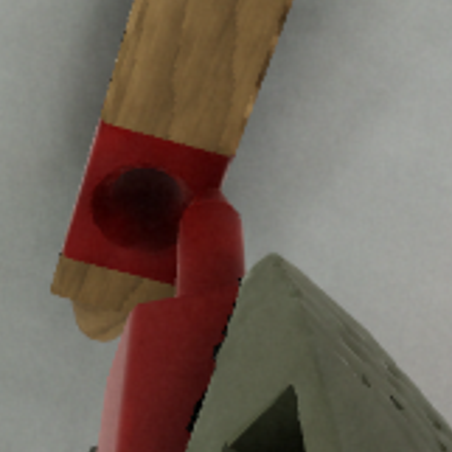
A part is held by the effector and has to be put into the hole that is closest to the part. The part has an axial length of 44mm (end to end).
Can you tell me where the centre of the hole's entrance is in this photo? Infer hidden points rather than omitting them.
(144, 208)

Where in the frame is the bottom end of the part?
(210, 197)

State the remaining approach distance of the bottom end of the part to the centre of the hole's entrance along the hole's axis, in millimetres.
0.5 mm

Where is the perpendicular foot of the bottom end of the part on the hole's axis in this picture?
(144, 211)

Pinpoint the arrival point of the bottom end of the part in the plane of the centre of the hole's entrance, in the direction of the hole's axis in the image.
(210, 194)

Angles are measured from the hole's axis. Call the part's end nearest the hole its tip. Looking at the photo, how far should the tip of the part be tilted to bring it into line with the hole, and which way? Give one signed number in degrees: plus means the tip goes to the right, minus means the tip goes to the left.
2°

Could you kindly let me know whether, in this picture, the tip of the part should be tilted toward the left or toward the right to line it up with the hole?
The tip should be tilted toward the right.

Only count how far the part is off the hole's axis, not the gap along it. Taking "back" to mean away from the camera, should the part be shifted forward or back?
back

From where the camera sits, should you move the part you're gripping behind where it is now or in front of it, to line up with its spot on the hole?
Behind
